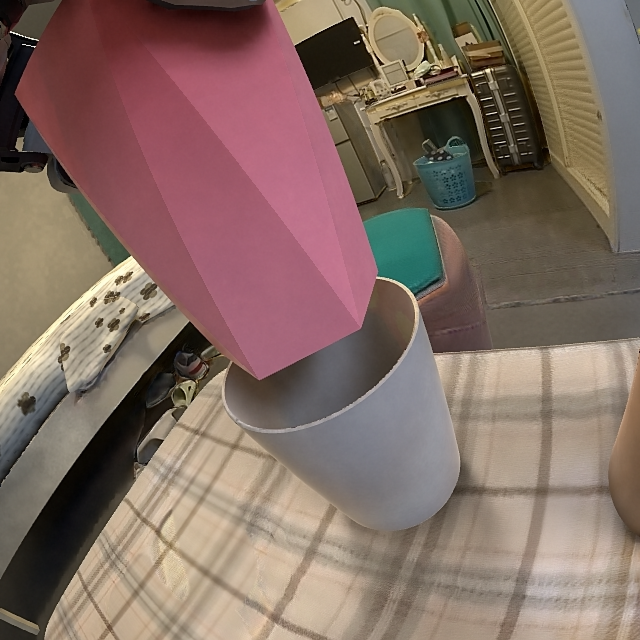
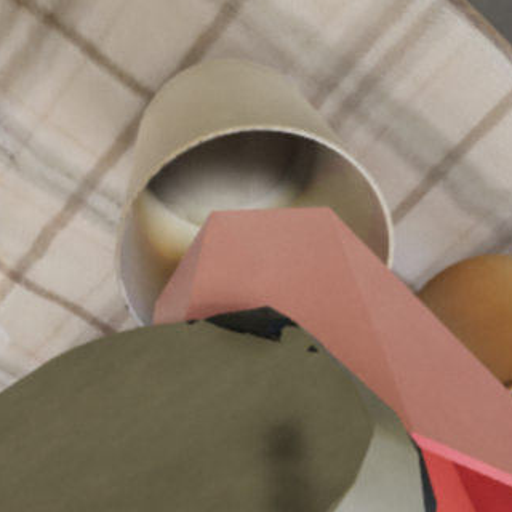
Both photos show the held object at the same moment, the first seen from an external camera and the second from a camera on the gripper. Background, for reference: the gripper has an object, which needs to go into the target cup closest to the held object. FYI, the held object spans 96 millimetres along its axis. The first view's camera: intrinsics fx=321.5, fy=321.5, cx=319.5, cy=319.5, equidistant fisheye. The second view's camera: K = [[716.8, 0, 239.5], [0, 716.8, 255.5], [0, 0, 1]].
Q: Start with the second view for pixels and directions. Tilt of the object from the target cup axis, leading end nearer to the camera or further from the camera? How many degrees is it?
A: further, 1 degree
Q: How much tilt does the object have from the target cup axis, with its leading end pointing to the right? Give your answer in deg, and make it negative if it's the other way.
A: -1
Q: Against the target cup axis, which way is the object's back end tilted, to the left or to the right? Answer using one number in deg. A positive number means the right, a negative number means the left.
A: 1
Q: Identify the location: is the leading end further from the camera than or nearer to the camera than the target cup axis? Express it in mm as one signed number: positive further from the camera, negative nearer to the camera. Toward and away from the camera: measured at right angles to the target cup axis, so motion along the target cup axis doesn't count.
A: 3.9
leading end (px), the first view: (297, 313)
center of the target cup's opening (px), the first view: (311, 341)
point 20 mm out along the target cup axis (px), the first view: (282, 293)
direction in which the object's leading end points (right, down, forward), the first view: [0.43, 0.77, 0.47]
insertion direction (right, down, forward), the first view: [0.44, 0.75, 0.49]
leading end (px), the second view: (267, 298)
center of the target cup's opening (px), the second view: (256, 260)
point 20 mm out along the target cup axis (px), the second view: (266, 299)
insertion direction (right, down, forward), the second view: [-0.10, -0.45, 0.89]
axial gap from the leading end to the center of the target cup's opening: 13.5 mm
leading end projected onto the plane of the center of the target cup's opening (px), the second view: (260, 272)
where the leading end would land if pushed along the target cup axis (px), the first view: (317, 345)
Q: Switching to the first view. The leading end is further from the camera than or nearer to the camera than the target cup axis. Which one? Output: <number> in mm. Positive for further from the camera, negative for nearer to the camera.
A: -3.8
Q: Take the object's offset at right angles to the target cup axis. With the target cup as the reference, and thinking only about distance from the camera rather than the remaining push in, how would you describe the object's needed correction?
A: Further from the camera
